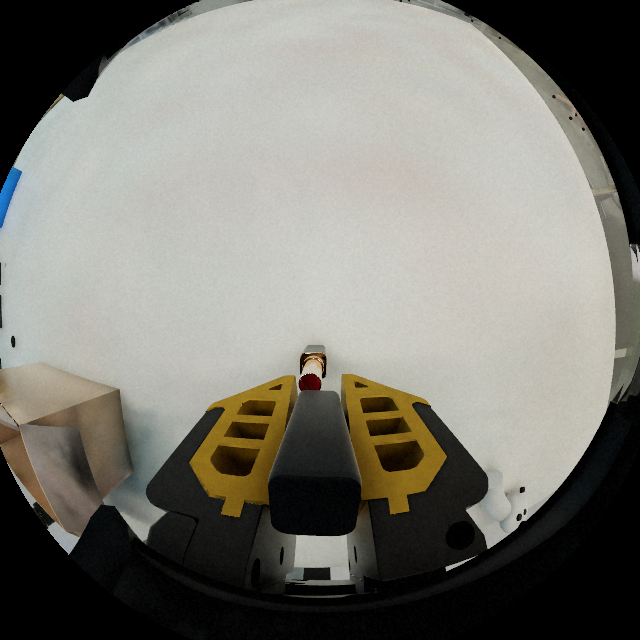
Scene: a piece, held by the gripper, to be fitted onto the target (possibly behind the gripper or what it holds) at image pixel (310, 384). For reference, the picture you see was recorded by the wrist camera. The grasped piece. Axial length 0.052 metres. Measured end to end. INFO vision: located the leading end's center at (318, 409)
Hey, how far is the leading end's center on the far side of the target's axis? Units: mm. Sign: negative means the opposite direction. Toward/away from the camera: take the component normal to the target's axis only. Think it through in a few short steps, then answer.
Leading end at (318, 409), target at (310, 384)
Gap along the axis ≈ 9.7 mm
Pushed straight on, it lands at (318, 401)
Its miss has a component of 15.9 px to the far side
Scale that way ≈ 2.38 px/mm
Offset = 15.9 / 2.38 = 6.7 mm
So: 6.7
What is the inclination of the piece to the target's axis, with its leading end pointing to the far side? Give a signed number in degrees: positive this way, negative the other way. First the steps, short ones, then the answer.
If it were straight, the piece would be seen about 21° from end-on
It's seen about 19° from end-on
Its tail end leans 21 - 19 = 2° to the near side, so its leading end points to the far side
So: 2
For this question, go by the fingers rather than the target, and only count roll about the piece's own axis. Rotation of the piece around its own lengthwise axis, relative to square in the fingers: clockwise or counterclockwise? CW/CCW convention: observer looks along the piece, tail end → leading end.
Clockwise
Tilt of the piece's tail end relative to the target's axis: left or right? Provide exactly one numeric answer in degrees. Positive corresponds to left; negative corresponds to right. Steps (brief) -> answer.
Leading end at (318, 409)
50 mm back along its center line: (314, 502)
If it were straight, that would be at (314, 510)
The difference has a component of 1.5 px left
At about 6.02 px/mm, that's 1.5 / 6.02 = 0.2 mm
Its tail end leans asin(0.2 / 50) = 0° that way
So: 0
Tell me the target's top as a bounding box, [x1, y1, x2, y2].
[298, 372, 321, 395]
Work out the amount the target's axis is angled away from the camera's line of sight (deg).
15°
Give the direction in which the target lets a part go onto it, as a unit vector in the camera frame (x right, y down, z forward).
[0.01, 0.01, 1.00]
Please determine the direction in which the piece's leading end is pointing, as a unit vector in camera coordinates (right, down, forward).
[0.01, 0.04, 1.00]
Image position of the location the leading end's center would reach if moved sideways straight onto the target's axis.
(308, 391)
